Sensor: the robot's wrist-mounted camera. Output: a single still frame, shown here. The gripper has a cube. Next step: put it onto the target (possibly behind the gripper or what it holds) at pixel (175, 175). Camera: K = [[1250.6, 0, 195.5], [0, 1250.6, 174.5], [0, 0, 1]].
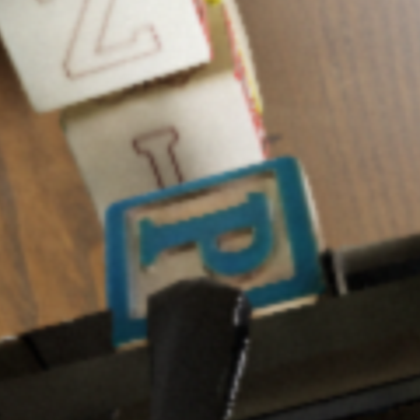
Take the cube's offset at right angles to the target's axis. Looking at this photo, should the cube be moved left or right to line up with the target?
It should be moved left.
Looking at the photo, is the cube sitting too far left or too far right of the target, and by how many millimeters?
Too far right, 6.8 mm
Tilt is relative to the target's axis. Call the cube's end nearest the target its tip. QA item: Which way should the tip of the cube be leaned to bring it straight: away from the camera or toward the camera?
The tip should be leaned 8° away from the camera.
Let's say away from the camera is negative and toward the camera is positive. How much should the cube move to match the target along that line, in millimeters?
+2.0 mm
